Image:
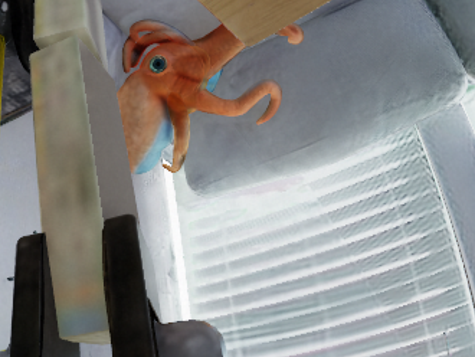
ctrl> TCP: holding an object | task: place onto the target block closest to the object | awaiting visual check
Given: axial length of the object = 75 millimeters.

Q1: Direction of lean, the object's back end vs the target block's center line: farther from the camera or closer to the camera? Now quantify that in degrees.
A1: 0 deg
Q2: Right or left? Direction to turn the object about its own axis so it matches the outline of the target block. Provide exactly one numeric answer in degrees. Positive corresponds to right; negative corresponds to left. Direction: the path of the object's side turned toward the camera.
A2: 10
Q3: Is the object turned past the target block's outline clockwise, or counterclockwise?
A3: counterclockwise
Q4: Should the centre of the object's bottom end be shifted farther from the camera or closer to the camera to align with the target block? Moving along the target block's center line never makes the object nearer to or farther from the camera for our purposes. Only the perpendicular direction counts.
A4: Closer
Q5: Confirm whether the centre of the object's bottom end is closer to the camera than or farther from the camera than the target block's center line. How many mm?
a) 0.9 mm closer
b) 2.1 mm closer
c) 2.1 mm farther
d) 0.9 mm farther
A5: c
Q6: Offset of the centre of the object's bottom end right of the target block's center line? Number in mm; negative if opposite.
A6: 0.0
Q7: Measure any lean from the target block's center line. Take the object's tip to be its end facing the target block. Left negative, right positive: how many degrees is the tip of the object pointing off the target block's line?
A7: -3°
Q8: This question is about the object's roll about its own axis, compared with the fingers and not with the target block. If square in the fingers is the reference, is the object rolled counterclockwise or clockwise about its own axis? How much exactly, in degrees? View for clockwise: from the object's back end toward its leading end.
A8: 11 deg counterclockwise
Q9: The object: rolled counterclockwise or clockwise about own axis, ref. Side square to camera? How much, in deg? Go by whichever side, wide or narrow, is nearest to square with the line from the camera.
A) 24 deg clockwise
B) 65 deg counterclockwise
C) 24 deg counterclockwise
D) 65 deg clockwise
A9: C
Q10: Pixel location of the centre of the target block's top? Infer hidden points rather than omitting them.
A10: [73, 60]
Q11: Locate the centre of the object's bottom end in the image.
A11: [73, 67]
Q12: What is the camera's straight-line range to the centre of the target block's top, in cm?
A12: 14.0 cm
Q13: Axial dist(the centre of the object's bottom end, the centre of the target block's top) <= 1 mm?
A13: Yes
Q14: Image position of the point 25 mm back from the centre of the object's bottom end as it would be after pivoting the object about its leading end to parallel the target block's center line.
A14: [77, 142]
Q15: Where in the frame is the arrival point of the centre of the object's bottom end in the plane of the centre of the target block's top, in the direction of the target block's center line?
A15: [73, 65]
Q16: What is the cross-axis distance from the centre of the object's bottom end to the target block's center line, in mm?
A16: 2.1
